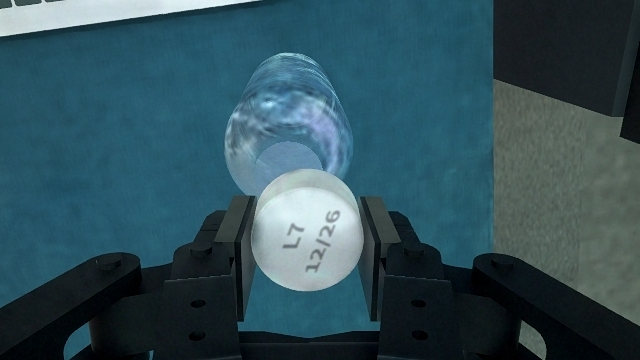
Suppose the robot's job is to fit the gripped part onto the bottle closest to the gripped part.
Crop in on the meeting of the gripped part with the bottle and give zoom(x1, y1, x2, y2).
zoom(190, 80, 410, 300)
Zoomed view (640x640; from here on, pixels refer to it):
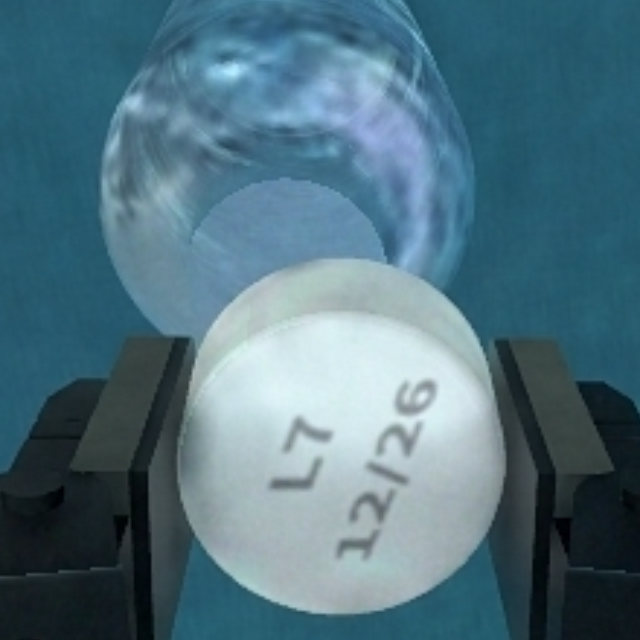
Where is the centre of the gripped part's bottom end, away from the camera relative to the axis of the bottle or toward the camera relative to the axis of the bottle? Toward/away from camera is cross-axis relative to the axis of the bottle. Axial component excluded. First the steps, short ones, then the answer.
Leading end at [341, 401], bottle at [286, 277]
Gap along the axis ≈ 35.5 mm
Pushed straight on, it lands at [331, 294]
Its miss has a component of 19.9 px away from the camera
Scale that way ≈ 7.34 px/mm
Offset = 19.9 / 7.34 = 2.7 mm
So: Away
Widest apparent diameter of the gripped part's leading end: 302 px
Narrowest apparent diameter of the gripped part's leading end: 280 px
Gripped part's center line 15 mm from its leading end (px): [342, 459]
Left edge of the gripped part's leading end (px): [189, 408]
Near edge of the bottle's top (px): [281, 178]
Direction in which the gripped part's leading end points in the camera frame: [-0.04, -0.30, 0.95]
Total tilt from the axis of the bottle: 2°
